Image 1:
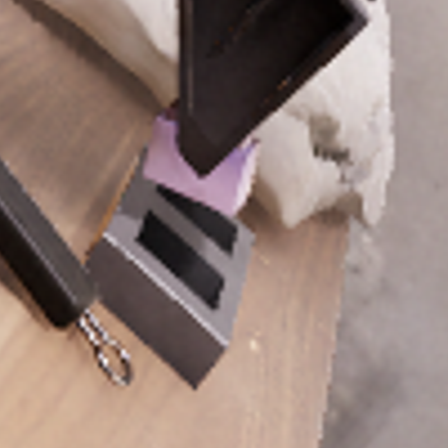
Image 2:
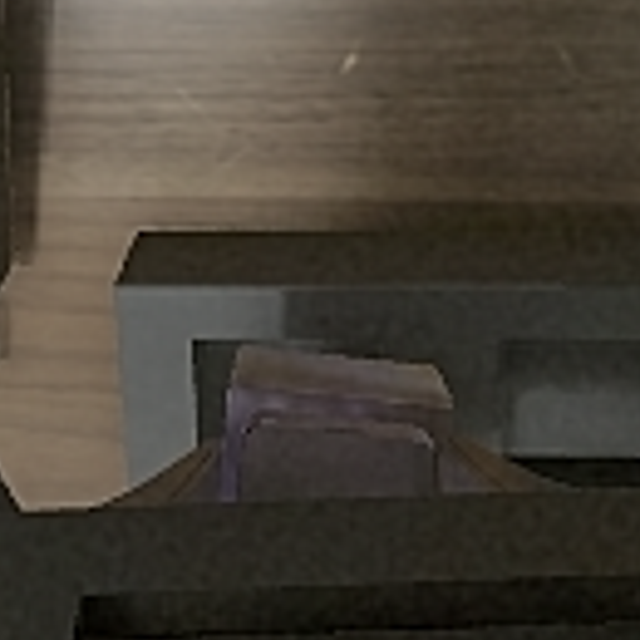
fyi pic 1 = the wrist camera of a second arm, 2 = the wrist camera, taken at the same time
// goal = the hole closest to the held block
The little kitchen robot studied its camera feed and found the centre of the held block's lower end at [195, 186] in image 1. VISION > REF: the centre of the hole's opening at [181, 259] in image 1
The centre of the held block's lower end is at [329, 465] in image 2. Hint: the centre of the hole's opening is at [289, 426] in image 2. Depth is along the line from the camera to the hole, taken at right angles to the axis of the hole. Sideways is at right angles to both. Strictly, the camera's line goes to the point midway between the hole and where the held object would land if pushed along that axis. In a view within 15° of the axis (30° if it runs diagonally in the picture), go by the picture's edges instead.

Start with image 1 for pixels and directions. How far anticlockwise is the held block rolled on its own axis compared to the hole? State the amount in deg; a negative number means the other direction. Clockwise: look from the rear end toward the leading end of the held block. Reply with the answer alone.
-7
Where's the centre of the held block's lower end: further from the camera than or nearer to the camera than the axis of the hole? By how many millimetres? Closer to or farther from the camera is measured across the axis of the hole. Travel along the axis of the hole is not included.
7.2 mm further
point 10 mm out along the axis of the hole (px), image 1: [198, 236]
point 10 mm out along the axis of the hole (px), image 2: [285, 469]
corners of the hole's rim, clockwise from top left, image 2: [191, 338], [380, 338], [386, 513], [200, 511]
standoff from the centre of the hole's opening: 19.6 mm
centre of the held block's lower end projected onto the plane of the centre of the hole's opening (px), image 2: [331, 381]
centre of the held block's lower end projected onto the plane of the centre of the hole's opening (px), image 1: [164, 233]
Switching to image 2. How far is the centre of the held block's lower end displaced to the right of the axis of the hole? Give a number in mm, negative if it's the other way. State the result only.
7.1
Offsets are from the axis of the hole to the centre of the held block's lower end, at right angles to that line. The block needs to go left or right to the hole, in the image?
Left
